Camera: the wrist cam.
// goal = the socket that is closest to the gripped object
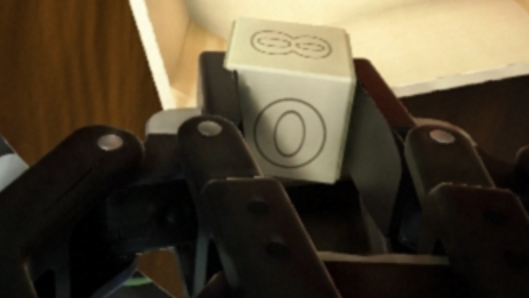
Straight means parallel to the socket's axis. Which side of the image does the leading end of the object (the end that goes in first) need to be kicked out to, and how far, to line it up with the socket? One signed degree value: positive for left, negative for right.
-14.9°

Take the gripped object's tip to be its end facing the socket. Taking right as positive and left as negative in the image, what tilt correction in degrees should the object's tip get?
14.9°

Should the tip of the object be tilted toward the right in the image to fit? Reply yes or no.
yes

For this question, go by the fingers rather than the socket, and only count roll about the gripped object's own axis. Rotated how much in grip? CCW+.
-9.7°

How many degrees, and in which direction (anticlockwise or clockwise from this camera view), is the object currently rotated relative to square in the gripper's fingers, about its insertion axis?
9.7°, clockwise

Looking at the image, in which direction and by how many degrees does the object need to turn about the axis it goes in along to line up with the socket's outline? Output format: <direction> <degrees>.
counterclockwise 2.7

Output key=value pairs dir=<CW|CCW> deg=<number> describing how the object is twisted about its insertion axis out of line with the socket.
dir=CW deg=2.7

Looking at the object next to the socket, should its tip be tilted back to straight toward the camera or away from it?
Its tip should be tilted back toward the camera.

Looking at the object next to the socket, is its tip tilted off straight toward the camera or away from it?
Its tip is tilted off away from the camera.

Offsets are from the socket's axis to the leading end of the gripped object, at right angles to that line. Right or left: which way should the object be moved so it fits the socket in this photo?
right
